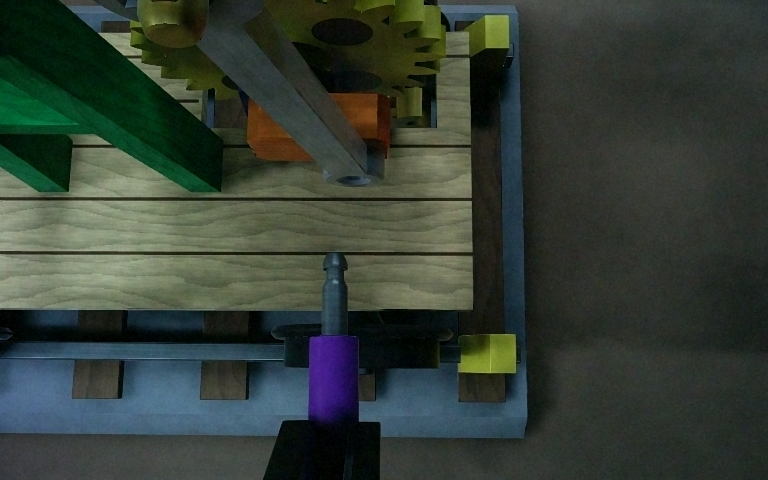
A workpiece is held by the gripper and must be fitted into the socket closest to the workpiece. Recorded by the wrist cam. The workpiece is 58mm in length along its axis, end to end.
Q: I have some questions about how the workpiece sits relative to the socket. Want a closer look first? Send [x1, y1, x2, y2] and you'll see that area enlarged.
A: [210, 130, 500, 420]
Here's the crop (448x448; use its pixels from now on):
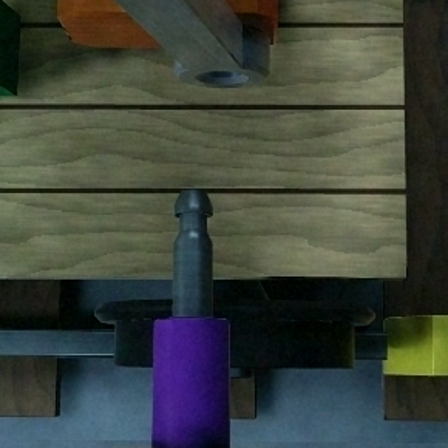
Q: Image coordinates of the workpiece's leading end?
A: (193, 191)
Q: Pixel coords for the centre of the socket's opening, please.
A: (221, 77)
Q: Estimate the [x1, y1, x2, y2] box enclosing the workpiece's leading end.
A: [176, 188, 210, 195]
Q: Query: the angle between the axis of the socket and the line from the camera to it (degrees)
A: 76 deg
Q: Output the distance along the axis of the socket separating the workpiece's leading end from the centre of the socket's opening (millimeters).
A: 18.1 mm
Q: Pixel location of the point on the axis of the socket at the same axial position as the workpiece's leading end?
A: (220, 192)
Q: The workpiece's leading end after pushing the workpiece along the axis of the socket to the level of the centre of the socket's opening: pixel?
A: (195, 76)
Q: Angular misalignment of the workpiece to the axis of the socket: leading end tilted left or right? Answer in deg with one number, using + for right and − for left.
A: 0
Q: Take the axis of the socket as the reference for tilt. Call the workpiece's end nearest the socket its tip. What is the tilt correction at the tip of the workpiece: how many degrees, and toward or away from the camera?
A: 5° toward the camera
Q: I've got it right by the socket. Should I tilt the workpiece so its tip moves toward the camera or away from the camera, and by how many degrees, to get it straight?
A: Tip toward the camera, 5°
